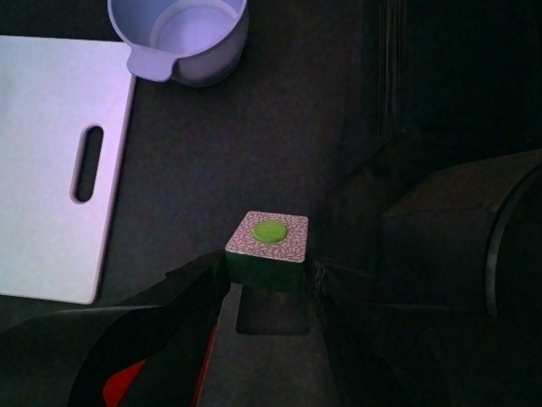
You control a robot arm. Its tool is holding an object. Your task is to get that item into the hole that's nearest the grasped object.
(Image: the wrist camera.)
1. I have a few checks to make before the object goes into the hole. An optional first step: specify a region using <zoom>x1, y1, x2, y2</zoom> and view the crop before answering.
<zoom>170, 190, 340, 360</zoom>
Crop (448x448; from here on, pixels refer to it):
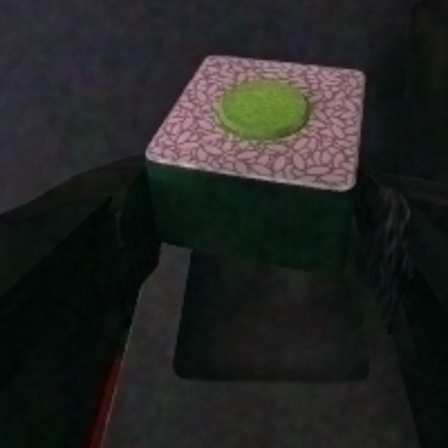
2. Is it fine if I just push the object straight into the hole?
Not yet. Turn the object 11° counterclockwise, as seen from its rear end. Shift the object 3.3 mm to the near side. Then guide it straight in.
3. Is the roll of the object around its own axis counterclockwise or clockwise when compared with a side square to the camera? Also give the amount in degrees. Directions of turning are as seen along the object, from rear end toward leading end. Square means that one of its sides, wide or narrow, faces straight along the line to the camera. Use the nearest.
Clockwise, 12°
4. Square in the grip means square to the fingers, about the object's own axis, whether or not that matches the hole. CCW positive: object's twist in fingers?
-12°
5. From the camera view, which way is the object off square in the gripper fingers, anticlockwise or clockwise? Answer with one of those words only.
clockwise
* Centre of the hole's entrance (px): [271, 286]
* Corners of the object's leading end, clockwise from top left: [212, 124], [358, 144], [347, 281], [151, 245]
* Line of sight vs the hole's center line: 34°
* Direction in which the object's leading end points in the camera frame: [0.01, 0.89, 0.47]
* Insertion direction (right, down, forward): [0.02, 0.88, 0.48]
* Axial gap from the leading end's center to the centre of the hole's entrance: 28.8 mm
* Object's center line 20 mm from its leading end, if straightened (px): [265, 115]
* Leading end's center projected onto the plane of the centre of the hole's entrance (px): [269, 274]
